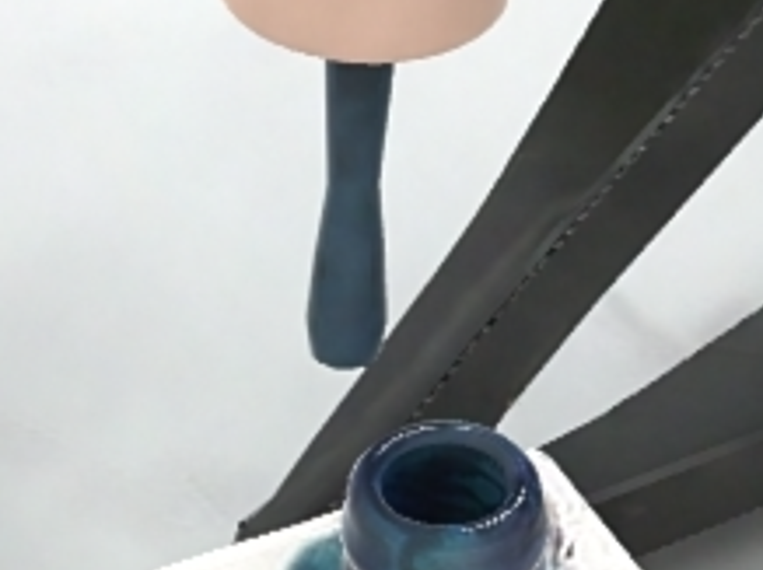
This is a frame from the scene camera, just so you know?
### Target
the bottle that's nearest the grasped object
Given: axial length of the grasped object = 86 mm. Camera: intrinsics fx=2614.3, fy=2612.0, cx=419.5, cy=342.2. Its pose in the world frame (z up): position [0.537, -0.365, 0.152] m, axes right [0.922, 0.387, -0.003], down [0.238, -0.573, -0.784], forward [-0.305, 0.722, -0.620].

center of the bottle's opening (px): [444, 476]
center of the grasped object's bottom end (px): [343, 361]
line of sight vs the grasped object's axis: 52°
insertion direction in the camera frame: [0.00, 0.78, 0.62]
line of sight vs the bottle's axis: 49°
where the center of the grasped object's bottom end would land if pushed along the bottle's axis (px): [345, 428]
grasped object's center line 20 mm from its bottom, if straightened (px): [336, 73]

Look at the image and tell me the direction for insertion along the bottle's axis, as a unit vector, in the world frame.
[0.00, 0.00, -1.00]

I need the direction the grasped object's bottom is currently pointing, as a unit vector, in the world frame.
[-0.05, -0.04, -1.00]

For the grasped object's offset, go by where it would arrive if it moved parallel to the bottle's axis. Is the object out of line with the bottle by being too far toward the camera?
No

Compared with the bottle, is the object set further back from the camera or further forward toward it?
Further back

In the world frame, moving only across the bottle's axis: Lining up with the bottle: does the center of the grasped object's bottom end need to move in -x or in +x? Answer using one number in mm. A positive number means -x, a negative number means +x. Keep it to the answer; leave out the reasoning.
-7.2

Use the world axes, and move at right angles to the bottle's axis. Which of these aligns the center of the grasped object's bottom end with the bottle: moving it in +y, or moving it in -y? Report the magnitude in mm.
-y, 1.8 mm

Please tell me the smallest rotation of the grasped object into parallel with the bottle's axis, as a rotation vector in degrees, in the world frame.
[2, -3, 0]

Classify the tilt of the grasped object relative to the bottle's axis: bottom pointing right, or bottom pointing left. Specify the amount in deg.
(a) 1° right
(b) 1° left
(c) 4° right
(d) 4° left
d

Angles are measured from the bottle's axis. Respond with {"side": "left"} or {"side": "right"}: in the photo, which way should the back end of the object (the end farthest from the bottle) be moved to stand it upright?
{"side": "left"}
